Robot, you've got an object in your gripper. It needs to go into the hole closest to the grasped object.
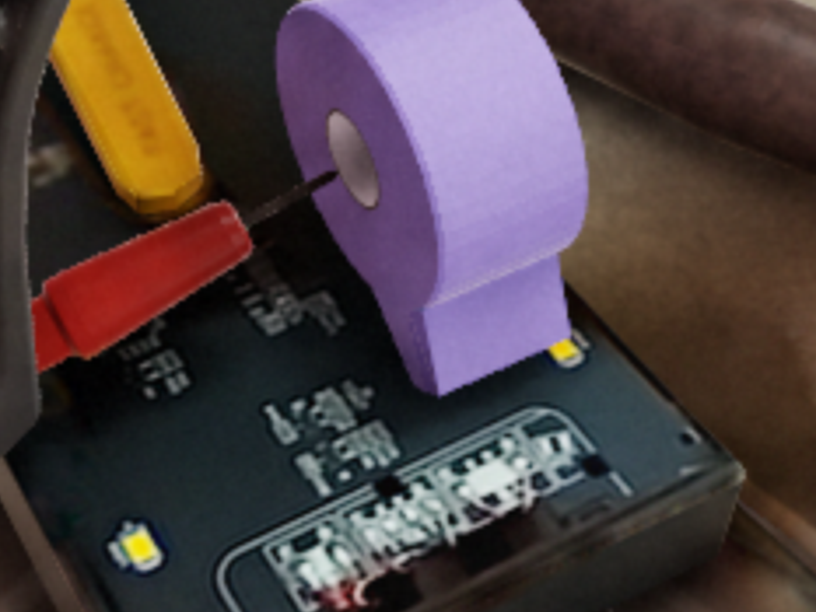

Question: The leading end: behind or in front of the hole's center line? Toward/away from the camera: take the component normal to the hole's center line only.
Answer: Behind
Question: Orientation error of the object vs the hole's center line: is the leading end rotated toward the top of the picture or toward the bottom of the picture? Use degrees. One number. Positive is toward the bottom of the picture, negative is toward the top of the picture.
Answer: -6
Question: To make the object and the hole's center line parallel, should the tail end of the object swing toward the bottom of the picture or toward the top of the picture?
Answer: Up
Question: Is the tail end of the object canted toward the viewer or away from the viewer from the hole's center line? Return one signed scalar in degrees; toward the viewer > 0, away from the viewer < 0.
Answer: -15
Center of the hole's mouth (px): [352, 159]
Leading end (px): [341, 169]
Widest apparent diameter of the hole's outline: 99 px
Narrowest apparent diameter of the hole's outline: 34 px
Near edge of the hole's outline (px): [368, 152]
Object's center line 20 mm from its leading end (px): [188, 253]
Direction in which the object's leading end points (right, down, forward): [0.88, -0.48, -0.01]
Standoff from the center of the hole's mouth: 1 mm
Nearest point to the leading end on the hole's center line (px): [344, 162]
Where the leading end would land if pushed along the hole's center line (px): [349, 166]
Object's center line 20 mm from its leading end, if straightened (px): [185, 233]
